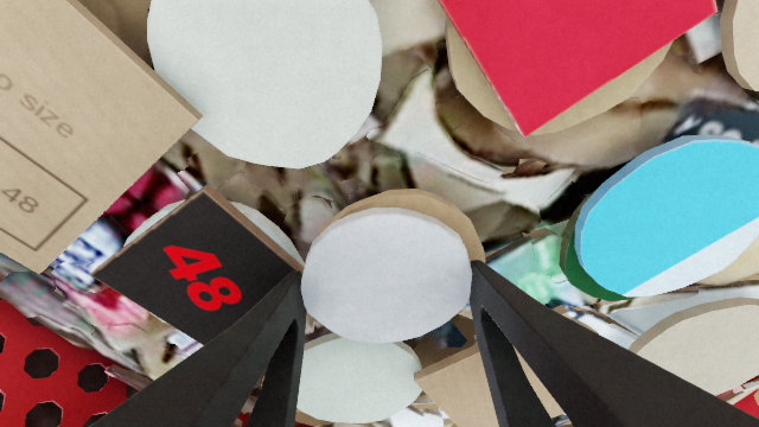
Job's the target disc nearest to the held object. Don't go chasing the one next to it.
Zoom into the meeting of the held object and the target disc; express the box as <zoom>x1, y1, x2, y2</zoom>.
<zoom>160, 27, 560, 427</zoom>
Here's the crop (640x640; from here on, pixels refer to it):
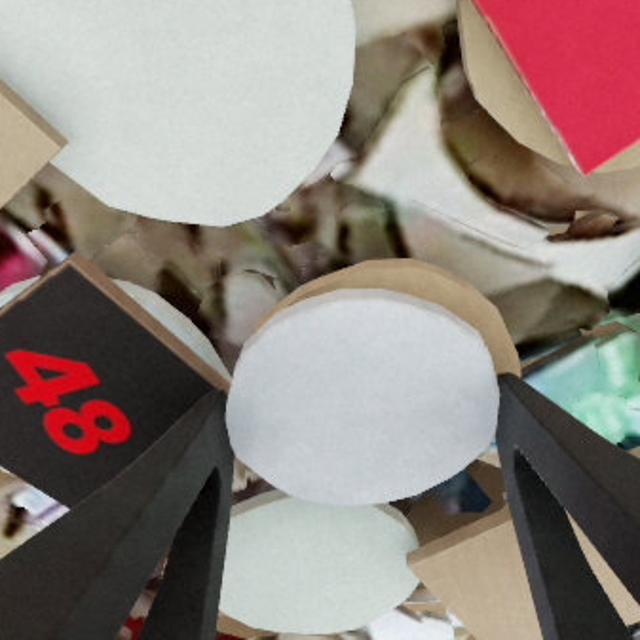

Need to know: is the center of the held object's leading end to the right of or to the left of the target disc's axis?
Left
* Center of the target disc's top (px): (378, 394)
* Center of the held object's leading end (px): (363, 405)
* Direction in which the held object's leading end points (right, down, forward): [-0.05, -0.52, 0.85]
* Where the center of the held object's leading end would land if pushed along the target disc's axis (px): (362, 397)
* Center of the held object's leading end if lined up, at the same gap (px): (379, 401)
